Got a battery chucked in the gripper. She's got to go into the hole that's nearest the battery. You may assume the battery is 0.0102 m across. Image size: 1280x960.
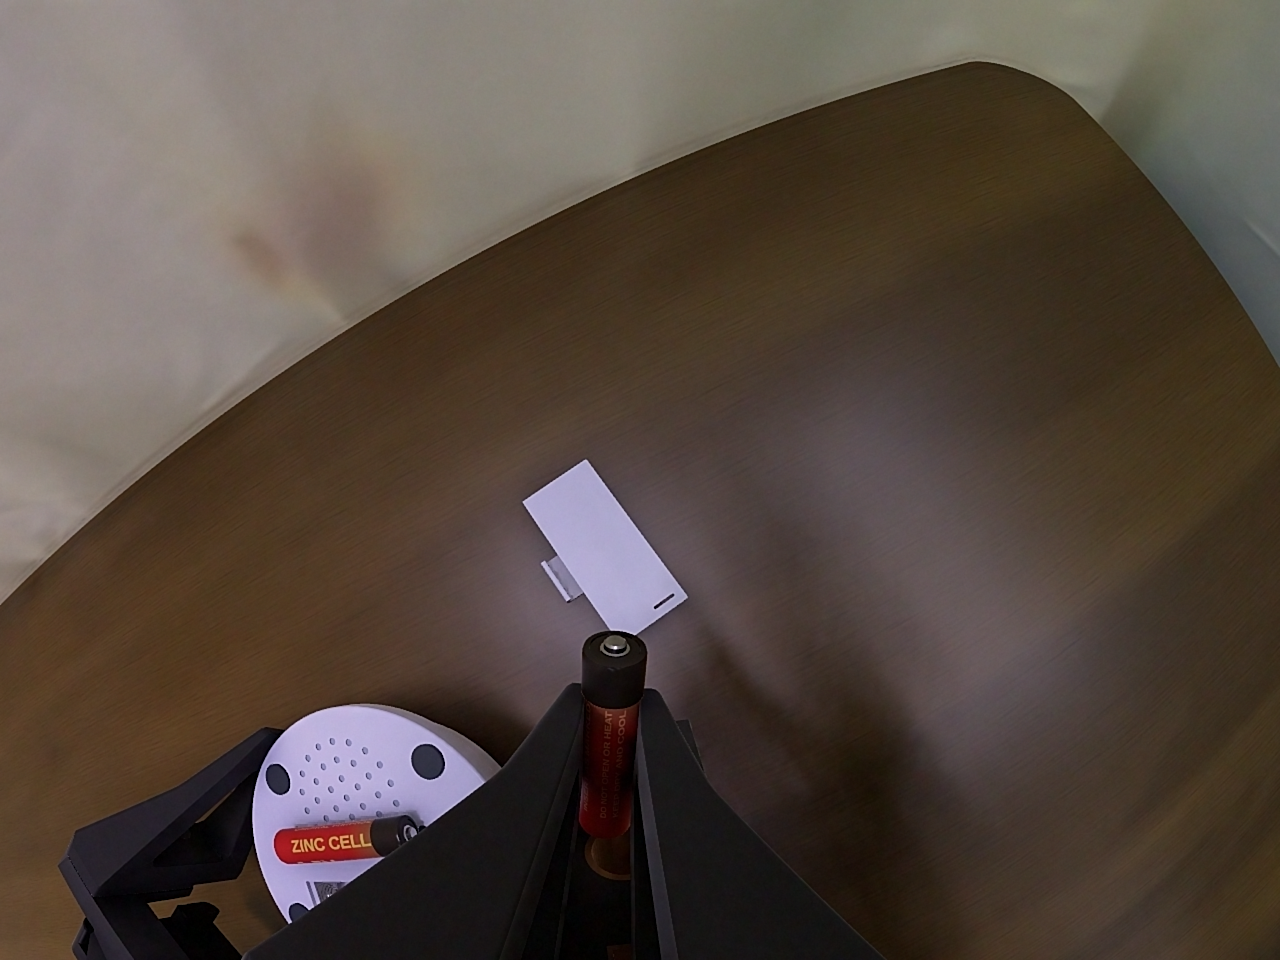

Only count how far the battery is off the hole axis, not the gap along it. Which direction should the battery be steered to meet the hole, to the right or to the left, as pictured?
It should be steered to the right.

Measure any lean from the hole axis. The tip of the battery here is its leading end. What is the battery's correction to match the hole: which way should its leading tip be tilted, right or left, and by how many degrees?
Right, 6 degrees

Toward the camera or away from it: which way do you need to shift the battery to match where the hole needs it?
Toward

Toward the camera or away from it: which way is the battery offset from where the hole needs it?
Away

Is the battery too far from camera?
Yes

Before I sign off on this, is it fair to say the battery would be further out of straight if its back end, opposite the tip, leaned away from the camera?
No

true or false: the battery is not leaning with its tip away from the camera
false

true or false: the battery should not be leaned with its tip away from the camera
true
